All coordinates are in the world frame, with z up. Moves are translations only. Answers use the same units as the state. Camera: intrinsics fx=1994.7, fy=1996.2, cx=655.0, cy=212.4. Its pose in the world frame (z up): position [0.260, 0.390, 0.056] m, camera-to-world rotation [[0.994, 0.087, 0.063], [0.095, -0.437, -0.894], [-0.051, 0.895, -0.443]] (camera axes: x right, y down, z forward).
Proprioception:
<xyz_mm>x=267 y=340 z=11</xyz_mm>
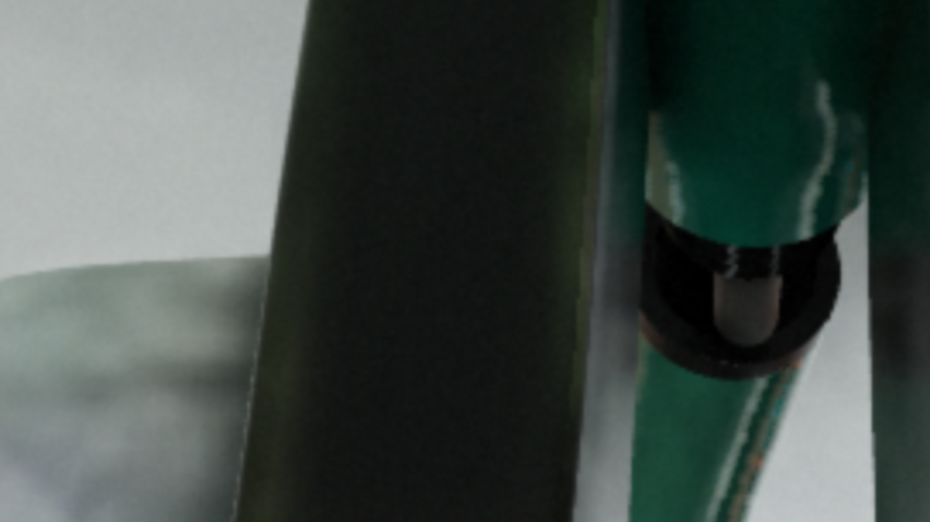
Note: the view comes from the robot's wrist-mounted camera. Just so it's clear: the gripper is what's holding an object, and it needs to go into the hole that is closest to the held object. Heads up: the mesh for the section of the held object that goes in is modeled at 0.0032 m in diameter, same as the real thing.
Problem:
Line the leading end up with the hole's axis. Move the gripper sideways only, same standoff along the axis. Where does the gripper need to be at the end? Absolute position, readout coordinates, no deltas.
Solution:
x=266 y=340 z=8
